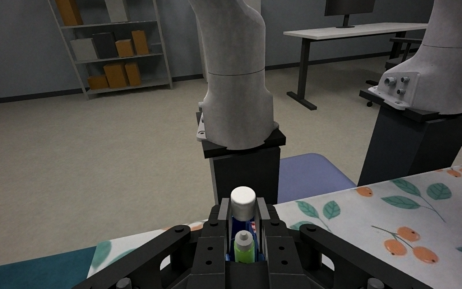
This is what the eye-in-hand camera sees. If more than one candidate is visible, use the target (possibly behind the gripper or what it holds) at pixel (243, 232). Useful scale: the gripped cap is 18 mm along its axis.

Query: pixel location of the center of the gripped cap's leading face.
(243, 211)
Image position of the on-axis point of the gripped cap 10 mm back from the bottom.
(243, 202)
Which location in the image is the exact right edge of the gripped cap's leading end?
(255, 211)
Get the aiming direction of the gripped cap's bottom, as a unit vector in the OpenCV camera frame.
[0.04, 0.85, 0.52]
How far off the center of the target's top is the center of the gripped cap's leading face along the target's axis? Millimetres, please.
29 mm
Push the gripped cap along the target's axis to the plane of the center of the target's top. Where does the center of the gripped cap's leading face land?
(244, 236)
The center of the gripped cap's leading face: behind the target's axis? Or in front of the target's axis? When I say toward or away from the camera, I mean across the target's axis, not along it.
In front
